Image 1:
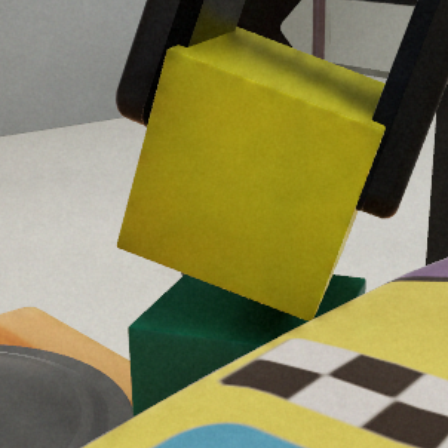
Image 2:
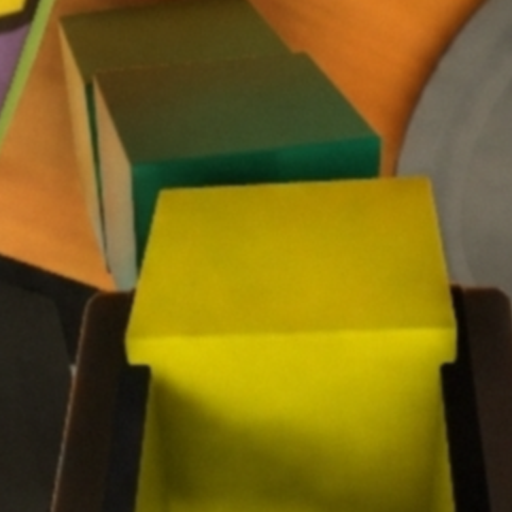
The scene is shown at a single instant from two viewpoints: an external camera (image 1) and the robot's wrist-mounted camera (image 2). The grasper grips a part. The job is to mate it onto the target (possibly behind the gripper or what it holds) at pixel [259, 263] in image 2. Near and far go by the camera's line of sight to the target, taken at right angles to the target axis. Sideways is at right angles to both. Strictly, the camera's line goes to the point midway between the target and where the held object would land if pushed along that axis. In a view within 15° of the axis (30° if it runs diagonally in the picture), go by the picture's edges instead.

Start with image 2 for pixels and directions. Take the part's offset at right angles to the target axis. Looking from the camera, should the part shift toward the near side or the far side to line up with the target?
Near side
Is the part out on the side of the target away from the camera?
Yes
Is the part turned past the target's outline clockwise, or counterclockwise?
counterclockwise
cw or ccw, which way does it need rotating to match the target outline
cw
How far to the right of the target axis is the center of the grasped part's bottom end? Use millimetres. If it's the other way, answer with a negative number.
2
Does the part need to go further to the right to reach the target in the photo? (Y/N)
N
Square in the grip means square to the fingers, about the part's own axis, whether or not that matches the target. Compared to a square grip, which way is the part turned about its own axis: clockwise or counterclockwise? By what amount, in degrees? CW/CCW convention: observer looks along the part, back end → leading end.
counterclockwise, 1°
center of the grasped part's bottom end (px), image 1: (240, 248)
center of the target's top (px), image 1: (255, 299)
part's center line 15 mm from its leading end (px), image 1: (270, 158)
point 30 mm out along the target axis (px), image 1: (255, 105)
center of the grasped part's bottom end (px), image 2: (298, 298)
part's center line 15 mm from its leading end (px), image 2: (297, 376)
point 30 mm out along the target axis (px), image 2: (340, 414)
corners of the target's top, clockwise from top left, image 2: (130, 165), (385, 136), (369, 347), (142, 381)
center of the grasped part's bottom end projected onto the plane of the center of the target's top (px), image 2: (279, 263)
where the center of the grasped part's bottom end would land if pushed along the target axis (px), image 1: (241, 297)
